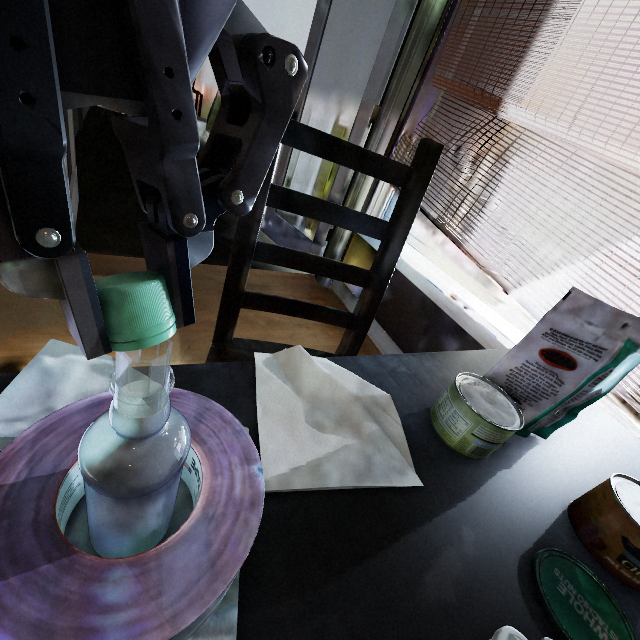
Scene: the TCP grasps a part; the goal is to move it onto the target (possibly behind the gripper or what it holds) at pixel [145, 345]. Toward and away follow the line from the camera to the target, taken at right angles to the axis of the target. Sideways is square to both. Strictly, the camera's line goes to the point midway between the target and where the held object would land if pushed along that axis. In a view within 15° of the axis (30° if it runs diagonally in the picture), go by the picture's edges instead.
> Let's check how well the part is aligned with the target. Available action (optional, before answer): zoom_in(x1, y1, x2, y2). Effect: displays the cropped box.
zoom_in(50, 240, 210, 400)
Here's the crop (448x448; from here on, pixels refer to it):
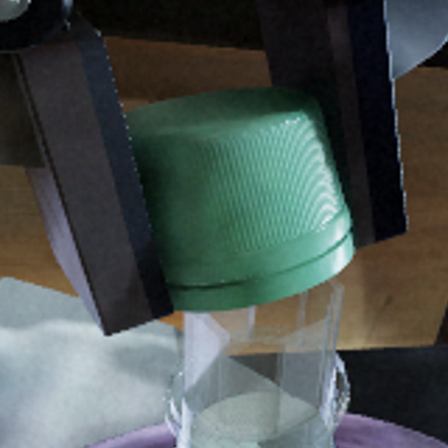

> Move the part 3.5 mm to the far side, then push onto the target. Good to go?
Not yet. Swing the part's rear end 16 degrees right and 19 degrees to the near side, pivoting on its lower end. Then make that move, and slide it straight on.

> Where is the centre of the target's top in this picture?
(268, 294)

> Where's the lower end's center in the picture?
(256, 269)

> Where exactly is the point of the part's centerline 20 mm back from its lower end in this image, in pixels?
(216, 129)

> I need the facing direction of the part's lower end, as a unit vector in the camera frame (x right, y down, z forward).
[0.04, 0.92, 0.39]

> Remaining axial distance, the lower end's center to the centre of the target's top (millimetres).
7.8 mm

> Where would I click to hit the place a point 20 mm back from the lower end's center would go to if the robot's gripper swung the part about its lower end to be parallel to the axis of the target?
(264, 148)

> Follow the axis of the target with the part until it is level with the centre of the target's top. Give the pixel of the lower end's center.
(254, 311)

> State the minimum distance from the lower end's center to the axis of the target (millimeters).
3.9 mm
